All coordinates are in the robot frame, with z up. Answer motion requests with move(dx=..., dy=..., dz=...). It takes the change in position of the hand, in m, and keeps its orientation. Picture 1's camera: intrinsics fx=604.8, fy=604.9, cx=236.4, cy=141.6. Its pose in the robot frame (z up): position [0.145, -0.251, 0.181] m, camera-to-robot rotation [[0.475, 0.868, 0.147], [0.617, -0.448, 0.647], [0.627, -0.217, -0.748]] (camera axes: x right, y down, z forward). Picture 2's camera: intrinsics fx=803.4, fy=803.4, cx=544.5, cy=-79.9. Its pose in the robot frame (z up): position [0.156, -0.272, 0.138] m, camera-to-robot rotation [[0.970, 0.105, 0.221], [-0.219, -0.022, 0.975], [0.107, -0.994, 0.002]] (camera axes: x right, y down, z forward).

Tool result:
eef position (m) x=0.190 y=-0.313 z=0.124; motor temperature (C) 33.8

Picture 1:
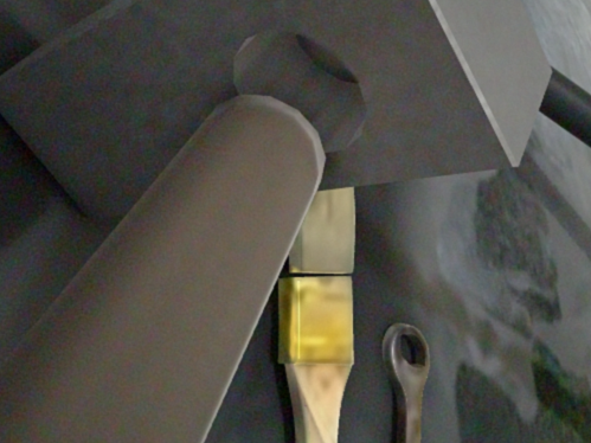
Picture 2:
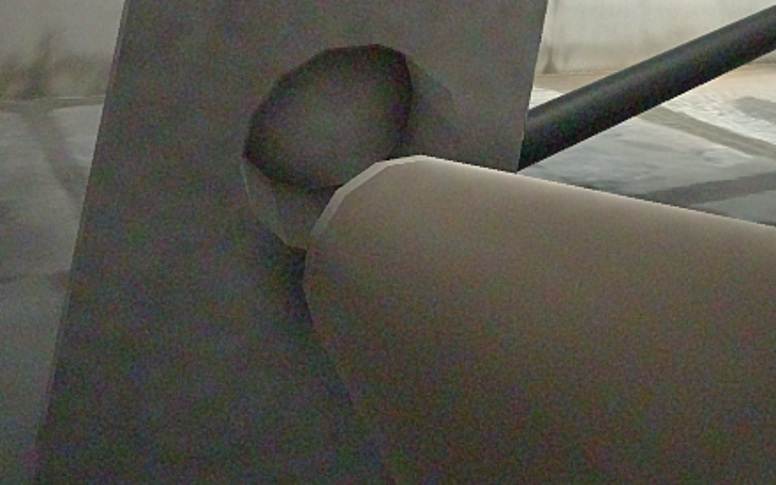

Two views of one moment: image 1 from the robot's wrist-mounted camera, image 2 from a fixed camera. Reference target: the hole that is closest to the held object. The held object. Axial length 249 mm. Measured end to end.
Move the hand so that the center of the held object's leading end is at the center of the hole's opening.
move(dx=-0.008, dy=0.002, dz=0.013)
